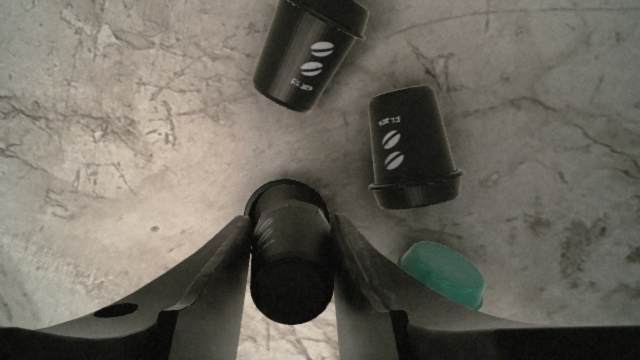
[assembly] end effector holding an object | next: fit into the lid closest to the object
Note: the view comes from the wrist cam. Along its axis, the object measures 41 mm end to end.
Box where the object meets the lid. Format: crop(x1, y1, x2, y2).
crop(200, 130, 400, 330)
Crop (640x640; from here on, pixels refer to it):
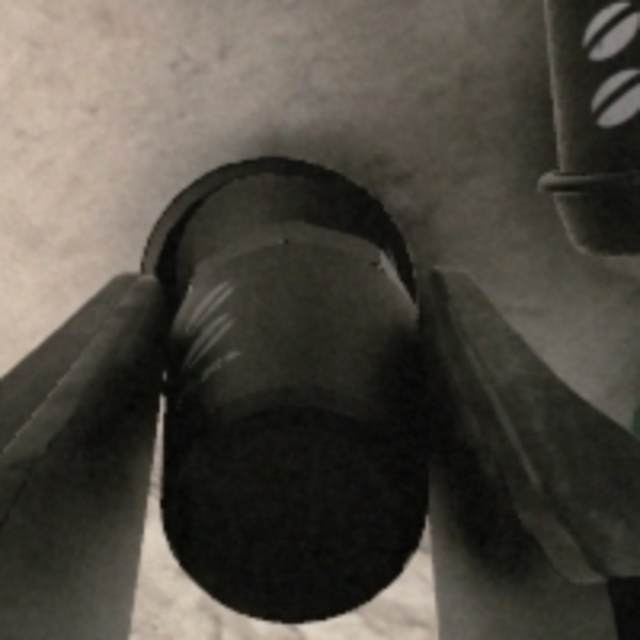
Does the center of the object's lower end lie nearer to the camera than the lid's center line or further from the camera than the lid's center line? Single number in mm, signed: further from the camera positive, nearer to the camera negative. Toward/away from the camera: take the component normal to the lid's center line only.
0.6
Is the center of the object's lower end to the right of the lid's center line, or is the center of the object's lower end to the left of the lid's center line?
Right
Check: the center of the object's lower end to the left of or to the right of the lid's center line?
Right
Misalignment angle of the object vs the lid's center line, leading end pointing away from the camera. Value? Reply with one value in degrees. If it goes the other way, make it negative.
-3
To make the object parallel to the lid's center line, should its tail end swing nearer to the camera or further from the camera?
Nearer
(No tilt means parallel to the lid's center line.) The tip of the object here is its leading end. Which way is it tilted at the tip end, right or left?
left
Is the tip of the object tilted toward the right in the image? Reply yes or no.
no
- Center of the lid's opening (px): [276, 294]
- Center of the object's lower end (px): [298, 334]
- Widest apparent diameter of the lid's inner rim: 247 px
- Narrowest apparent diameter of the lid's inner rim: 232 px
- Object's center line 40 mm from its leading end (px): [295, 514]
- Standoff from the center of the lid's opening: 10.3 mm
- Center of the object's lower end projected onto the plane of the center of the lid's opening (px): [305, 307]
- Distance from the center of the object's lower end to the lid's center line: 4.2 mm
